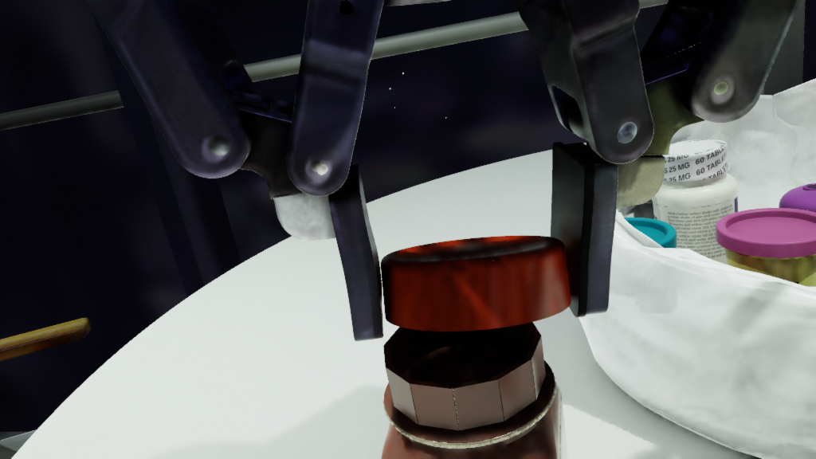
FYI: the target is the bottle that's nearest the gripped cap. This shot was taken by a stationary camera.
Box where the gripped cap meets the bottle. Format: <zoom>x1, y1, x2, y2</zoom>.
<zoom>300, 149, 610, 459</zoom>
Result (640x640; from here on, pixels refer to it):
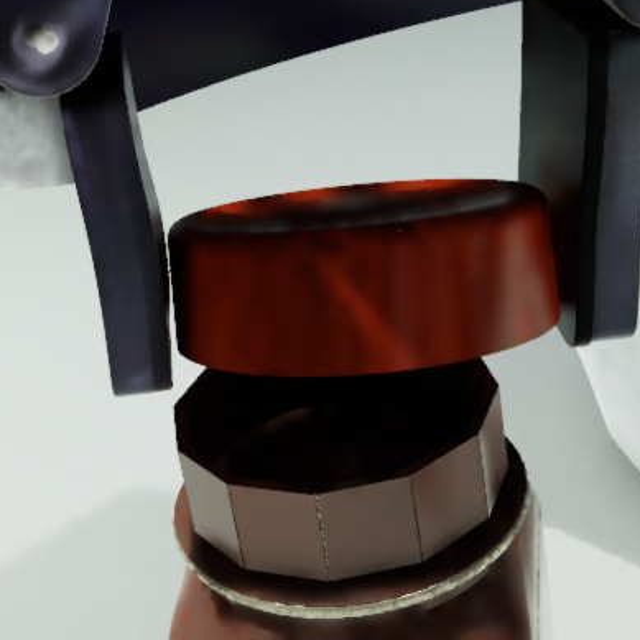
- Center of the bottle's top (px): (330, 394)
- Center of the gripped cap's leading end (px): (364, 326)
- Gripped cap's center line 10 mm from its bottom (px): (356, 241)
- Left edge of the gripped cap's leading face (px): (177, 342)
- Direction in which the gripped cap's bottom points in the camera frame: [0.10, 0.99, 0.09]
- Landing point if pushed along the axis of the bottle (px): (372, 376)
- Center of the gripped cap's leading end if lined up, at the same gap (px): (322, 344)
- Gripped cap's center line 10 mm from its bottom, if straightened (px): (352, 247)
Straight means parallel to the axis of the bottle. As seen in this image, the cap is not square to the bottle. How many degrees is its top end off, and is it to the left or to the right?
4 degrees, to the right
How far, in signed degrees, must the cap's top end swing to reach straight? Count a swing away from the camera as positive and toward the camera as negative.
-13°
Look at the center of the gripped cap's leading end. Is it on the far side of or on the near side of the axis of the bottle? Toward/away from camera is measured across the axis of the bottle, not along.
Far side
